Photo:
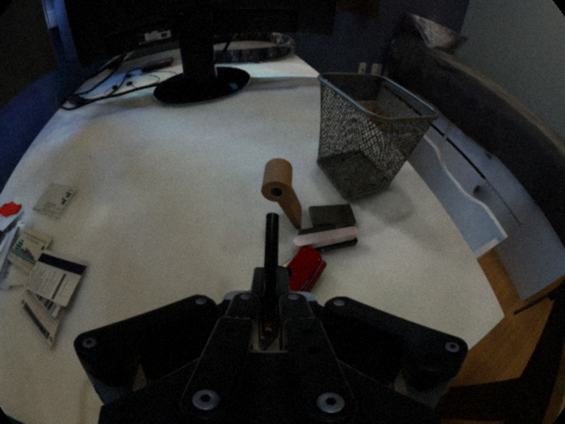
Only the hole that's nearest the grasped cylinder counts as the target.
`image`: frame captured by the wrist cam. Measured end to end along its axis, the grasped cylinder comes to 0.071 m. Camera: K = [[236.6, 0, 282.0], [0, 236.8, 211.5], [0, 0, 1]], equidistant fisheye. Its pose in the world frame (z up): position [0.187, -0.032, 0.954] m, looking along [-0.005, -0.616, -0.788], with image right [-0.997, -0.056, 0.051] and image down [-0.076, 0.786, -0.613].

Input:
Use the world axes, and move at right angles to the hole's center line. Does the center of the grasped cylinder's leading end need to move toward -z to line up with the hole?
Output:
yes
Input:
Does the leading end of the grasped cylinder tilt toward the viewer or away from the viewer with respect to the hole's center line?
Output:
toward
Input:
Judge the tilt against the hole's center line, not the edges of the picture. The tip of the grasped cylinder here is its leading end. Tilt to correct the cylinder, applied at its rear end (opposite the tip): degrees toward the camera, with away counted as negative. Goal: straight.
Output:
11°
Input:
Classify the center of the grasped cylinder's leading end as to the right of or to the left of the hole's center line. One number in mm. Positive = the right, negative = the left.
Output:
-1.0
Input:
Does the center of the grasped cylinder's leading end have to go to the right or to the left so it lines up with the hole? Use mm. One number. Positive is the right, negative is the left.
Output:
1.0
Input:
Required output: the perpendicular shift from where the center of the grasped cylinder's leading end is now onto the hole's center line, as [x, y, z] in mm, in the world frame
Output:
[-0.7, 0.0, -6.4]
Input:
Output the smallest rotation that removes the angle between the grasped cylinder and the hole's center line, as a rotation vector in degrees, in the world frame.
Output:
[12, 0, -3]
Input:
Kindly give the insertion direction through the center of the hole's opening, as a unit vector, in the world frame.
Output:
[0.00, -1.00, 0.00]
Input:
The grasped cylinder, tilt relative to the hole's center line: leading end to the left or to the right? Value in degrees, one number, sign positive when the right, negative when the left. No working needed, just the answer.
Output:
-4
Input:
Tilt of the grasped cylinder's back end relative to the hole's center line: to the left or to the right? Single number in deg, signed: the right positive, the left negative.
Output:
4
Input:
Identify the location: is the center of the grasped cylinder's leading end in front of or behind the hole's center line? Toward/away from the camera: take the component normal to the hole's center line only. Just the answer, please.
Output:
in front
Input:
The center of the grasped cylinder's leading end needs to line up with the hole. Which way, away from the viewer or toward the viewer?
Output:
away
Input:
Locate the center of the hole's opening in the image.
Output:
[276, 192]
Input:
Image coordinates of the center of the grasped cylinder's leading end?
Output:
[272, 215]
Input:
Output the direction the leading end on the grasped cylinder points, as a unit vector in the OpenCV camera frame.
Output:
[0.01, -0.90, 0.44]
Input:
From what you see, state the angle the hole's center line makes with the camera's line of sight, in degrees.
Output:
47
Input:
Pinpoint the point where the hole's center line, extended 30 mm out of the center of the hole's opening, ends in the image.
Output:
[273, 223]
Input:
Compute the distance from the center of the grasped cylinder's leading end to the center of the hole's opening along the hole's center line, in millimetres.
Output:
27.4
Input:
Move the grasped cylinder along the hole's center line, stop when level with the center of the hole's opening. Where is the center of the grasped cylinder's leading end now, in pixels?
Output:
[275, 186]
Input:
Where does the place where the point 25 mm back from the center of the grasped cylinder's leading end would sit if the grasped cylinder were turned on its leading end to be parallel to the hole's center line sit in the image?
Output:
[269, 247]
